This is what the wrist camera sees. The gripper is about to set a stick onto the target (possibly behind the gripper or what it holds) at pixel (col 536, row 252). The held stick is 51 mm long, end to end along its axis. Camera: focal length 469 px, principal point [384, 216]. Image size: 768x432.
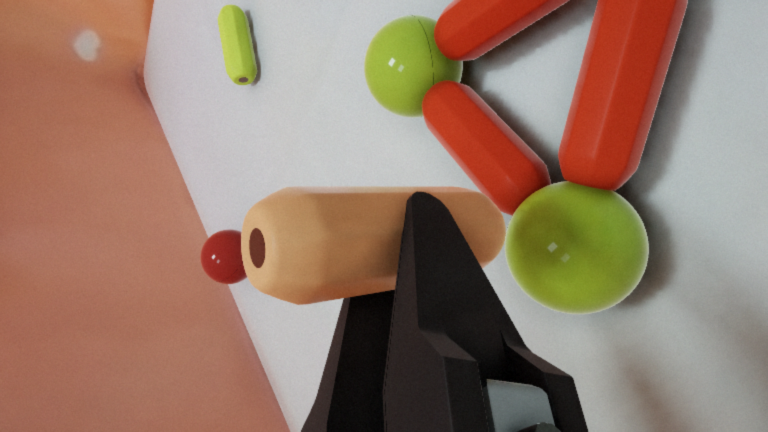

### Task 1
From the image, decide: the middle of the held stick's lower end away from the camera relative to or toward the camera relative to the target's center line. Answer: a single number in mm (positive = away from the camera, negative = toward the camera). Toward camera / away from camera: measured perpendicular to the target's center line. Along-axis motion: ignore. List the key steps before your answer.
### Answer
Leading end at [482, 229], target at [536, 252]
Gap along the axis ≈ 18.5 mm
Pushed straight on, it lands at [531, 225]
Its miss has a component of 1.7 px away from the camera
Scale that way ≈ 3.71 px/mm
Offset = 1.7 / 3.71 = 0.5 mm
Answer: 0.5

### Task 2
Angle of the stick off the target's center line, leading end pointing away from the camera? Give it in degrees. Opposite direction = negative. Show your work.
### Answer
Leading end at [482, 229]
50 mm back along its center line: [260, 248]
If it were straight, that would be at [267, 246]
The difference has a component of 8.3 px away from the camera
At about 3.08 px/mm, that's 8.3 / 3.08 = 2.7 mm
Its rear end leans asin(2.7 / 50) = 3° that way, so its leading end points toward the camera
Answer: -3

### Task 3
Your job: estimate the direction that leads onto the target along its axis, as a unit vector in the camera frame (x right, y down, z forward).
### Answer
[0.76, -0.03, 0.65]

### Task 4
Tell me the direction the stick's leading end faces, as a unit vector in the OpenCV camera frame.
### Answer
[0.79, -0.04, 0.61]
